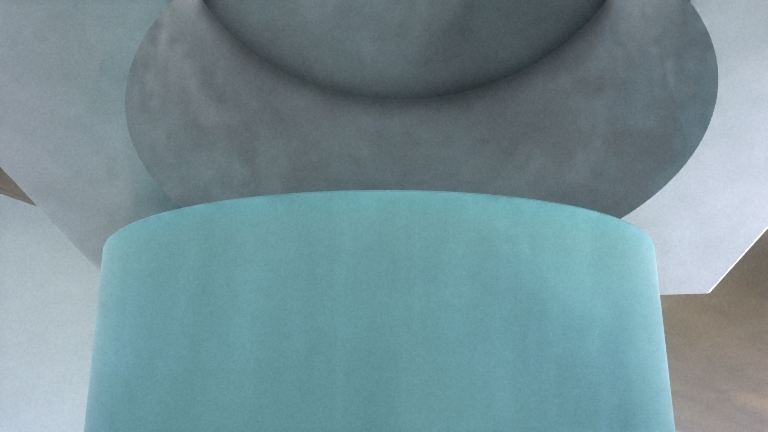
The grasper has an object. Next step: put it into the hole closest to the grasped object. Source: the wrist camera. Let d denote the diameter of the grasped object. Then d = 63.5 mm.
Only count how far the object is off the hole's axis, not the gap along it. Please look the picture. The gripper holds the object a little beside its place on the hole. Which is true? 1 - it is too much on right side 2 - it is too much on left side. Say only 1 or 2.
2
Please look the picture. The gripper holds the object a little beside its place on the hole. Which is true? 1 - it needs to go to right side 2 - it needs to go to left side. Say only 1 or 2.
1
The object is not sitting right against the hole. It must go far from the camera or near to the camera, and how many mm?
Near to the camera, by 11 mm.
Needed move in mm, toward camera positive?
11 mm
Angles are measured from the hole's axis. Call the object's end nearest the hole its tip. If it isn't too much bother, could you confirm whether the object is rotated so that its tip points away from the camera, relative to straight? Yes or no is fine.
No
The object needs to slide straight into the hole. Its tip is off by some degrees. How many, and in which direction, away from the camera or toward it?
15 degrees, toward the camera.
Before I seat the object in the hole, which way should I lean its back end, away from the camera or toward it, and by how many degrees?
Toward the camera, by 15 degrees.
